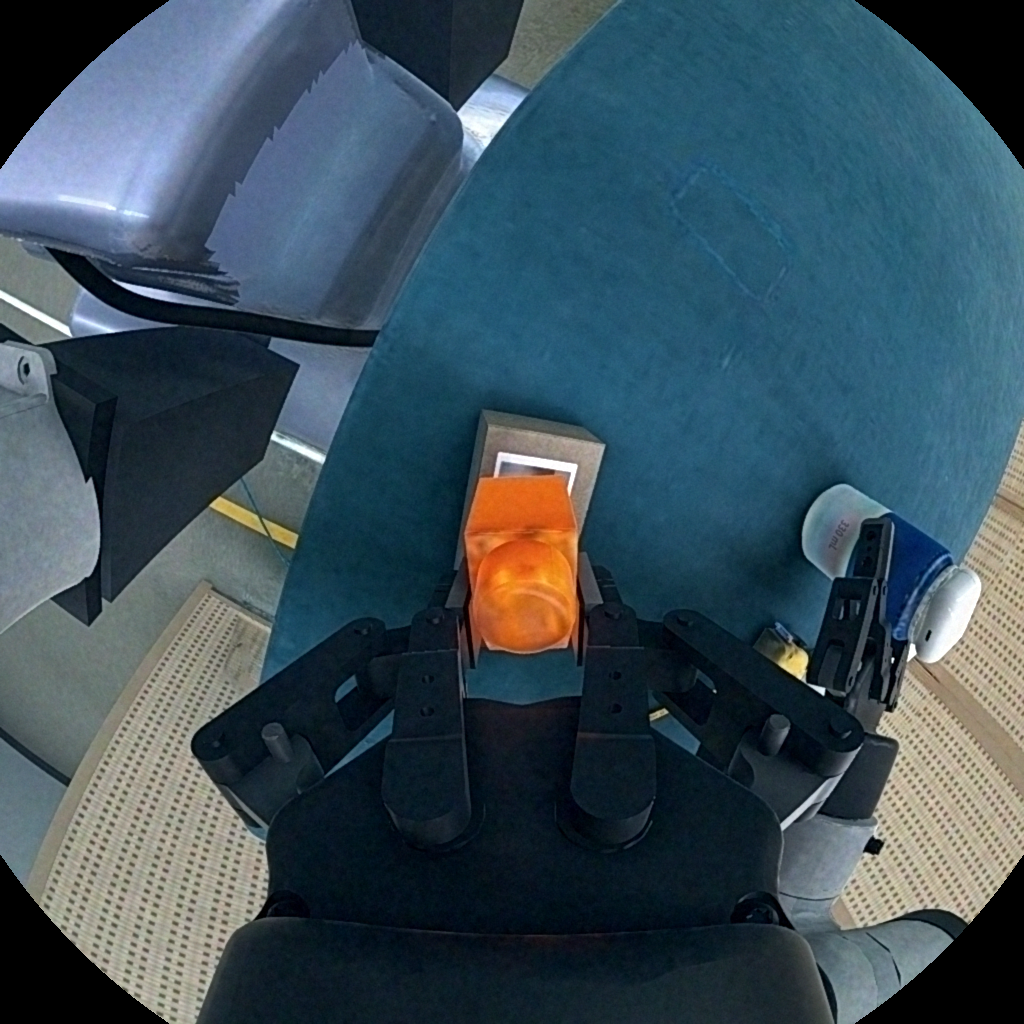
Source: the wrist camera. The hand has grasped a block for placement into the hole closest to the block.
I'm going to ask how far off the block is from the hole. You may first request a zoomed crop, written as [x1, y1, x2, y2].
[330, 400, 690, 760]
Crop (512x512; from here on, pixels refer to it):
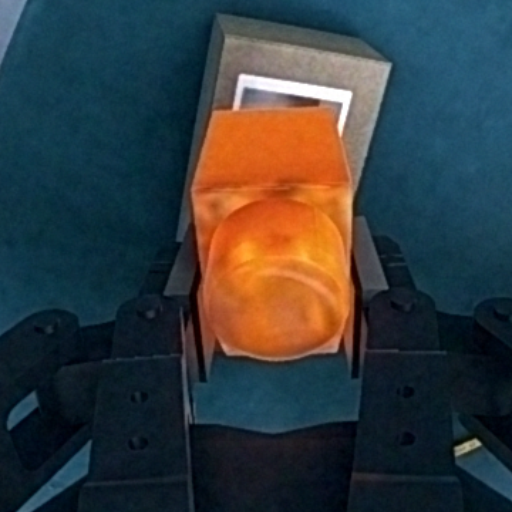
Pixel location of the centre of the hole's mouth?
(272, 190)
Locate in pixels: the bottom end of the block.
(277, 217)
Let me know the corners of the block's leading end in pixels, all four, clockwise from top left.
(212, 110), (333, 105), (331, 306), (230, 308)
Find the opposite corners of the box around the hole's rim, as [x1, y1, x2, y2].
[207, 86, 343, 276]
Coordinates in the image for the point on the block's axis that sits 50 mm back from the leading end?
(277, 346)
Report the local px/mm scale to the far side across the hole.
2.8
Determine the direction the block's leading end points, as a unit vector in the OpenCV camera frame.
[0.03, -0.42, 0.91]
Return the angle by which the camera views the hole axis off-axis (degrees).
29°
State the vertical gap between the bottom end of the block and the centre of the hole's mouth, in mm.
26.6 mm
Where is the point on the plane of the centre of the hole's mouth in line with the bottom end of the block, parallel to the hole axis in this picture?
(262, 173)
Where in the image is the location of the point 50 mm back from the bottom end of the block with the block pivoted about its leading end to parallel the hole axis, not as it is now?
(320, 342)
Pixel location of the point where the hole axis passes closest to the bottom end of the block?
(288, 234)
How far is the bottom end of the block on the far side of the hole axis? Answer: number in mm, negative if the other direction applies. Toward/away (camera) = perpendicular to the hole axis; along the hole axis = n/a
-6.4
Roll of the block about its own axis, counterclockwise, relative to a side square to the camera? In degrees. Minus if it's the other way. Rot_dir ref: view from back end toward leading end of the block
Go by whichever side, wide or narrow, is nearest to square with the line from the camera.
2
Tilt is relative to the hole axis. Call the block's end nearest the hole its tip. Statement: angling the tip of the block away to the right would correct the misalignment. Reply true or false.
false
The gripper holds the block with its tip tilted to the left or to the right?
The tip is tilted to the right.
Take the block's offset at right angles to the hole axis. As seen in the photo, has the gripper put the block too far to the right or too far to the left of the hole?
It has put it too far to the left.
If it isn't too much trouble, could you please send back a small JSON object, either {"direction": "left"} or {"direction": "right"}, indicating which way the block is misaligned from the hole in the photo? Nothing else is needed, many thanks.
{"direction": "left"}
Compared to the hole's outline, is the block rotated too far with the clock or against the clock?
against
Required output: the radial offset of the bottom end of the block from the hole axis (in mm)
6.5 mm
